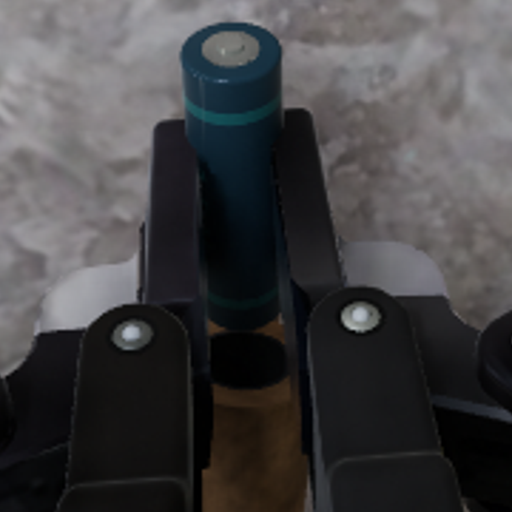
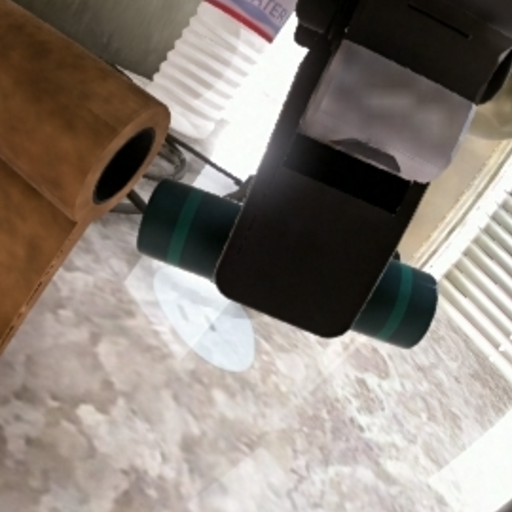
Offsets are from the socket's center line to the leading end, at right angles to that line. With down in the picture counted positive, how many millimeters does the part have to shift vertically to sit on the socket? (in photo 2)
-3.7 mm
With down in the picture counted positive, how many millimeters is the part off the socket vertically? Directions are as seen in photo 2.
3.7 mm
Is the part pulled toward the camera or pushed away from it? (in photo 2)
pushed
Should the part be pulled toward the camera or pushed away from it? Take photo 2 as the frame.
pulled
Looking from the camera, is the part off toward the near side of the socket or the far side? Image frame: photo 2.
Far side
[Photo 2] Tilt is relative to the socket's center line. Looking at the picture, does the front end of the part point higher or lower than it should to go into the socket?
lower
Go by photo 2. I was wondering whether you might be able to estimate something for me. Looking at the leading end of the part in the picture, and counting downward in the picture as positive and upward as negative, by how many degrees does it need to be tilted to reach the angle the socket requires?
-18°
